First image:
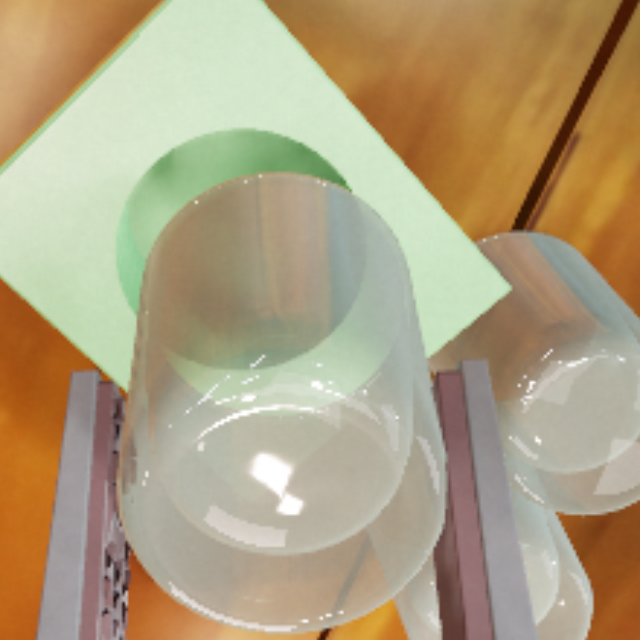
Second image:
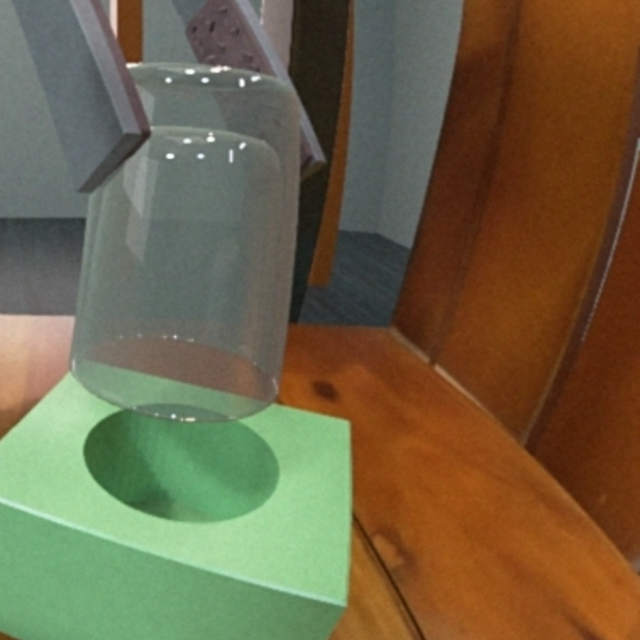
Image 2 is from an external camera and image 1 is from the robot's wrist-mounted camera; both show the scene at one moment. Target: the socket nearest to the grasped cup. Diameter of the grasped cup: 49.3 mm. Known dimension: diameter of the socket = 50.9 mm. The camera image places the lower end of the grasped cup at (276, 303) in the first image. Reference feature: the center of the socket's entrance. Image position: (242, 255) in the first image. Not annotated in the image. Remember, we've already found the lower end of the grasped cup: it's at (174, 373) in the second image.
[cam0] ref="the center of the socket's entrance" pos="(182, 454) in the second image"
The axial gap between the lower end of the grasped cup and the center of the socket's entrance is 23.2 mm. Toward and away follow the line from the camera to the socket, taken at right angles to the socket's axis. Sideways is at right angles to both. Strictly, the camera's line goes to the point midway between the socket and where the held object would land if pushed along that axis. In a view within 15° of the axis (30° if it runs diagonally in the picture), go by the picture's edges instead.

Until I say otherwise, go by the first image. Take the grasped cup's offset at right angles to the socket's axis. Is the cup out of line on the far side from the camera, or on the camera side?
On the far side from the camera, 3 mm.
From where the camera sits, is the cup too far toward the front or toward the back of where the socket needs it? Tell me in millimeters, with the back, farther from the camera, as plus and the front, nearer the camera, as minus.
+3 mm
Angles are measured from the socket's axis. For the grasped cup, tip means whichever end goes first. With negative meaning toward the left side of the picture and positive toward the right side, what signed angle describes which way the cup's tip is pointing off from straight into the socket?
+3°
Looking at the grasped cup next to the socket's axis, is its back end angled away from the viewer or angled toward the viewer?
away
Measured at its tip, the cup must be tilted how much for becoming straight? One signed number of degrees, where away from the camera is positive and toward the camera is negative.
+3°
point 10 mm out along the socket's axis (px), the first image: (243, 270)
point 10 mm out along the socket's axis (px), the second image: (189, 421)
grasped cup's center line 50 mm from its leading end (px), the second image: (198, 152)
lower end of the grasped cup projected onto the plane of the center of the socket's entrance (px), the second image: (161, 455)
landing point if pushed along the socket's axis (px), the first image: (268, 264)
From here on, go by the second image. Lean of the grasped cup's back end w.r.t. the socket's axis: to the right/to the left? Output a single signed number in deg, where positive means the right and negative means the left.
0
